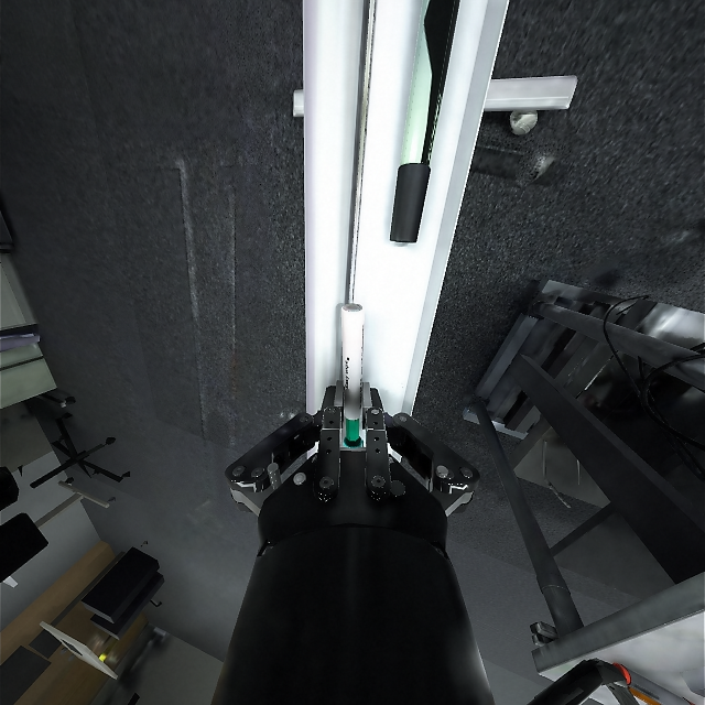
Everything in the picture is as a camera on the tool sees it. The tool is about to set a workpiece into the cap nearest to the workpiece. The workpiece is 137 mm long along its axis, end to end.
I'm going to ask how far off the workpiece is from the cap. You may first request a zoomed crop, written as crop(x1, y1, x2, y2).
crop(280, 370, 400, 490)
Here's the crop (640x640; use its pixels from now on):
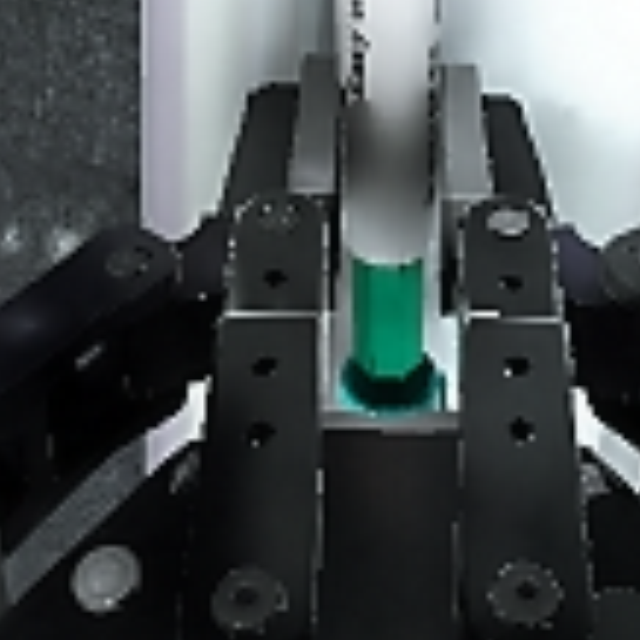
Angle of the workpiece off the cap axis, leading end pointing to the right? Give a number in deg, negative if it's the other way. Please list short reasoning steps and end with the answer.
Leading end at (388, 348)
50 mm back along its center line: (388, 156)
If it were straight, that would be at (389, 126)
The difference has a component of 0.6 px to the left
At about 5.84 px/mm, that's 0.6 / 5.84 = 0.1 mm
Its rear end leans asin(0.1 / 50) = 0° that way
So: 0
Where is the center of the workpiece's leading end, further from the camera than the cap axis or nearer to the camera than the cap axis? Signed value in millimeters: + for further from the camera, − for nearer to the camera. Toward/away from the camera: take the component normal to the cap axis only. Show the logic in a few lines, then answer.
Leading end at (388, 348), cap at (389, 376)
Gap along the axis ≈ 3.0 mm
Pushed straight in, it lands at (388, 360)
Its miss has a component of 15.9 px further from the camera
Scale that way ≈ 3.95 px/mm
Offset = 15.9 / 3.95 = 4.0 mm
So: +4.0
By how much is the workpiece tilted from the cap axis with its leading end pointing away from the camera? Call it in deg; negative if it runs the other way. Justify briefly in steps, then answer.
If it were straight, the workpiece would be seen about 46° from end-on
It's seen about 37° from end-on
Its rear end leans 46 - 37 = 9° nearer to the camera, so its leading end points further from the camera
So: +9
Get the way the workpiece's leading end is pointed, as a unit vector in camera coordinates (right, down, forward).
[0.00, 0.84, 0.54]
